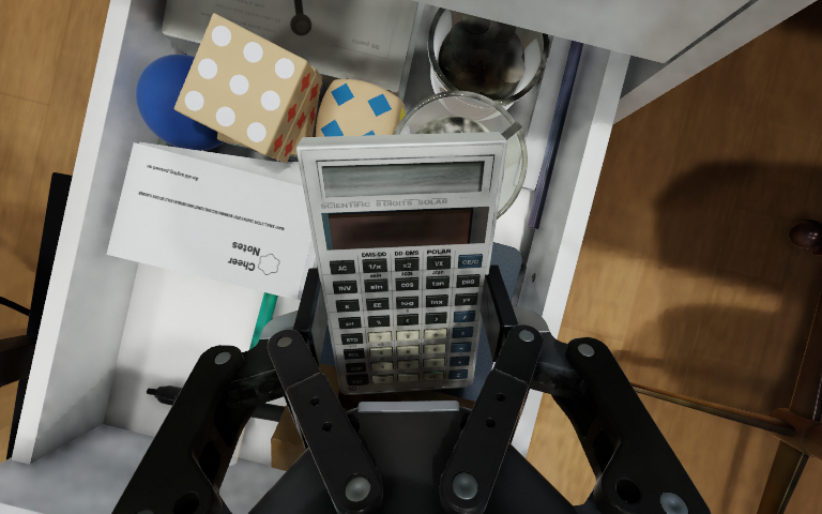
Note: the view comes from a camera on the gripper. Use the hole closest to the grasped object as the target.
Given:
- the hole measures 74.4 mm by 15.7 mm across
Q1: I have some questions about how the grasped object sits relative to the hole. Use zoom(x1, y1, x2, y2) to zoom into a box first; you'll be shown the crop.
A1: zoom(220, 90, 630, 500)
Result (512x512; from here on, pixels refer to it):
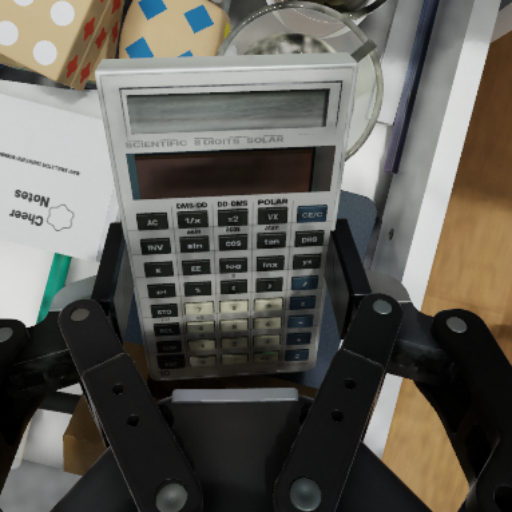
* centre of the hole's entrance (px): (229, 398)
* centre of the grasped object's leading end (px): (232, 366)
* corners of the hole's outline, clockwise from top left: (150, 362), (314, 403), (314, 437), (139, 393)
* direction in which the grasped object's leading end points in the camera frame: [0.01, 0.81, 0.59]
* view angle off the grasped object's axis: 36 degrees
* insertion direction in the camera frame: [-0.20, 0.79, 0.58]
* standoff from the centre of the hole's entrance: 7 mm
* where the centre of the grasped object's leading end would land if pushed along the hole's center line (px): (229, 375)
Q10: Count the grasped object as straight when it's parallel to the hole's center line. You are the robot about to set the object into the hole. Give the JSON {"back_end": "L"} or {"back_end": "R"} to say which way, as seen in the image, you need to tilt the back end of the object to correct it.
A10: {"back_end": "R"}
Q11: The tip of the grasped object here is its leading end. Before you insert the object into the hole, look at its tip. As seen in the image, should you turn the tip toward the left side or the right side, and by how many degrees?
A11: The left side, 11 degrees
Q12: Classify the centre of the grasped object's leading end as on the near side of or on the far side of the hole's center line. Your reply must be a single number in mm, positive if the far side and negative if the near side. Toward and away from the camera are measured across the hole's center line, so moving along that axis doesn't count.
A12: +11
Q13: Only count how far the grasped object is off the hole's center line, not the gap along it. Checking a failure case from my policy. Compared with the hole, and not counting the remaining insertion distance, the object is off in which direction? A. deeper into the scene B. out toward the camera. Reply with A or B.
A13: A
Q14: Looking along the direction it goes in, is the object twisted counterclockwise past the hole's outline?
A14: Yes.
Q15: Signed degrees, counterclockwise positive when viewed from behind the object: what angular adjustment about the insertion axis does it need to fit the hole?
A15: -12
